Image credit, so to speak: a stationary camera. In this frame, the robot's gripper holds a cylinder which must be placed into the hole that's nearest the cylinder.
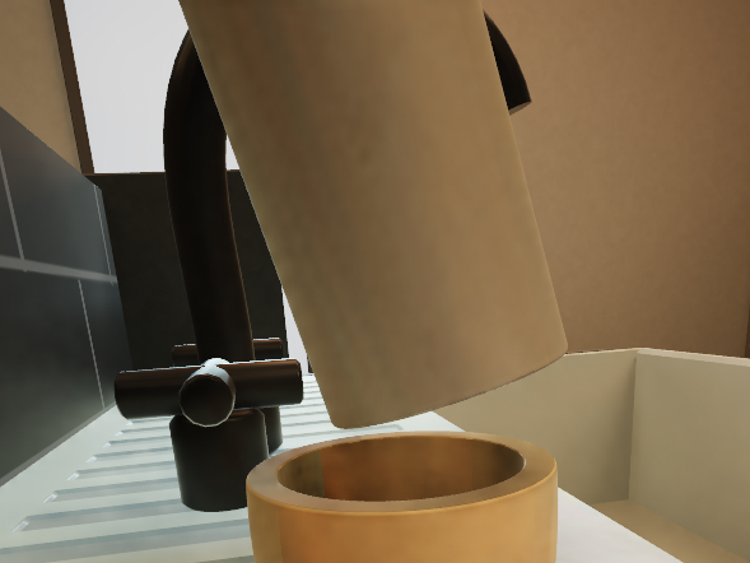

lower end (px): (447, 387)
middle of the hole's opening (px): (399, 462)
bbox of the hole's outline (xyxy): [276, 435, 523, 500]
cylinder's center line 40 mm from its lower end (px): (335, 26)
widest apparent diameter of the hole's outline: 248 px
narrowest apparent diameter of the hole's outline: 63 px
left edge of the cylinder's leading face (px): (334, 424)
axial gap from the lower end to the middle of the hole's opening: 10.2 mm
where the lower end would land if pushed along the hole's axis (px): (449, 468)
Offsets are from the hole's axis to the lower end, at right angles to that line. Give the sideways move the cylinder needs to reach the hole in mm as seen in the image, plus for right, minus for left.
-6.4 mm
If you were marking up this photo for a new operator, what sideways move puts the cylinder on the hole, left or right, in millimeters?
Left, 6.4 mm
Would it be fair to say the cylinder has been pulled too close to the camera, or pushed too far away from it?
pulled
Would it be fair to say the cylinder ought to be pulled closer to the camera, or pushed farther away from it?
pushed
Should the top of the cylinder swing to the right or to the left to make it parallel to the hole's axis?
right
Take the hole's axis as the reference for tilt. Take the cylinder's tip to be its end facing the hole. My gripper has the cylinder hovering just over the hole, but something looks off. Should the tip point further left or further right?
Further left.
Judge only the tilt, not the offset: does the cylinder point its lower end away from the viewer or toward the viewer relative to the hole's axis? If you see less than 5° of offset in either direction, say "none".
none
